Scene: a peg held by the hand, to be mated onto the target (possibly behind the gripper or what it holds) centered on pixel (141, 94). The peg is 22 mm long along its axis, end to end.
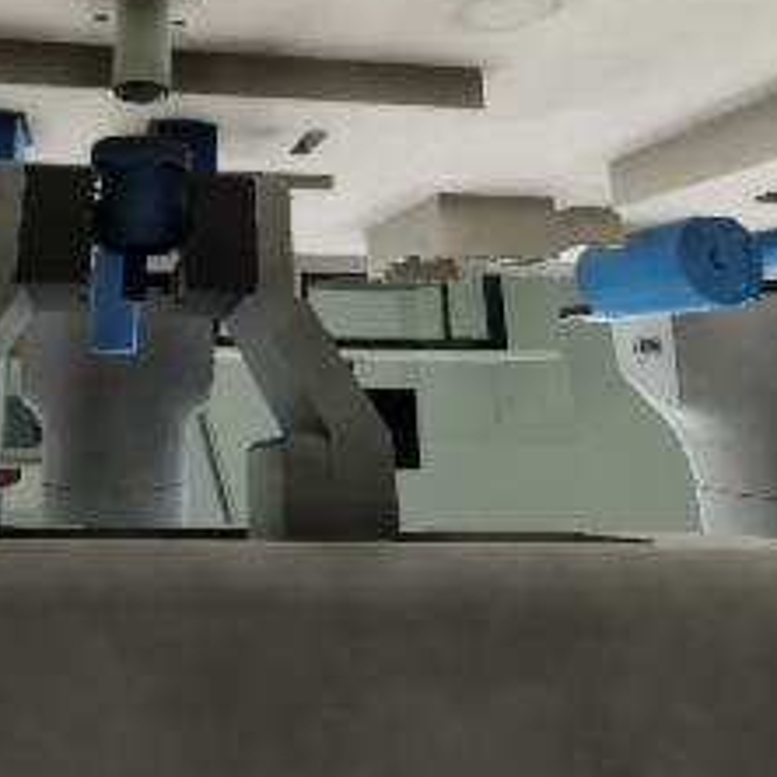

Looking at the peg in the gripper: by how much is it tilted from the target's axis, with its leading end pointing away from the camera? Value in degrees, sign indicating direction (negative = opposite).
-2
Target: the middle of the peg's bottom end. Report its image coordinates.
(141,147)
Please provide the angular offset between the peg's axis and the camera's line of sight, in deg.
75°
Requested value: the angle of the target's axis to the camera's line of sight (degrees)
69°
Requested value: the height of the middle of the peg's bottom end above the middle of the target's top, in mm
8.0 mm
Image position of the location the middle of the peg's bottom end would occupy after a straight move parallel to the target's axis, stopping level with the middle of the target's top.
(142,96)
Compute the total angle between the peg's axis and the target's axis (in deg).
2°
